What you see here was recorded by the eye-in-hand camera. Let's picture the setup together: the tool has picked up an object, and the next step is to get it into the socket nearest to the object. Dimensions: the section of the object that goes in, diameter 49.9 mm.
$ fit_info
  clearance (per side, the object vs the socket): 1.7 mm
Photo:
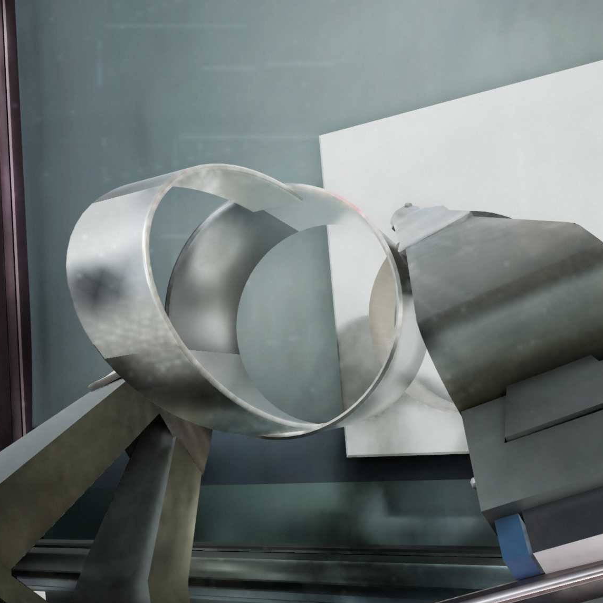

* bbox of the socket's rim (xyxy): [369, 210, 572, 414]
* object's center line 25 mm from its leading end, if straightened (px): [276, 316]

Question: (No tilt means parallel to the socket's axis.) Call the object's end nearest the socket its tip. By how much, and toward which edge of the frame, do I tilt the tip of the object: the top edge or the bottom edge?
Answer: 3° toward the top edge

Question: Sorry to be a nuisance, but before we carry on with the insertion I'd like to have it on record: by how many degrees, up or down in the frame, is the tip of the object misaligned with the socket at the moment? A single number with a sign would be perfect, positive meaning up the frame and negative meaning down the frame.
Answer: -3°
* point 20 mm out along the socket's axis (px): [445, 306]
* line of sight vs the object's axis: 19°
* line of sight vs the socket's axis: 13°
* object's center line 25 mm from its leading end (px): [287, 313]
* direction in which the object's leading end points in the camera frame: [0.34, 0.08, 0.94]
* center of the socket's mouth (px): [464, 312]
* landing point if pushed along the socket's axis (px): [367, 328]

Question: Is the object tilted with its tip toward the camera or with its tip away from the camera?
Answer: It's tilted 5° with its tip away from the camera.

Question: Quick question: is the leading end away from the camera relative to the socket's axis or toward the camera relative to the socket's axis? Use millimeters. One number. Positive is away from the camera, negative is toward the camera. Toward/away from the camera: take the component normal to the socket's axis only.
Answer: 25.5

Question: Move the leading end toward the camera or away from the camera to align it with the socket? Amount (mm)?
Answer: 25.5 mm toward
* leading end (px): [326, 323]

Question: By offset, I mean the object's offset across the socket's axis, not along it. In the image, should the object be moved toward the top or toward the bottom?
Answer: Top

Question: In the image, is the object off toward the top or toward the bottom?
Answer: Bottom
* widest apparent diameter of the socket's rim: 206 px
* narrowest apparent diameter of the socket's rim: 201 px
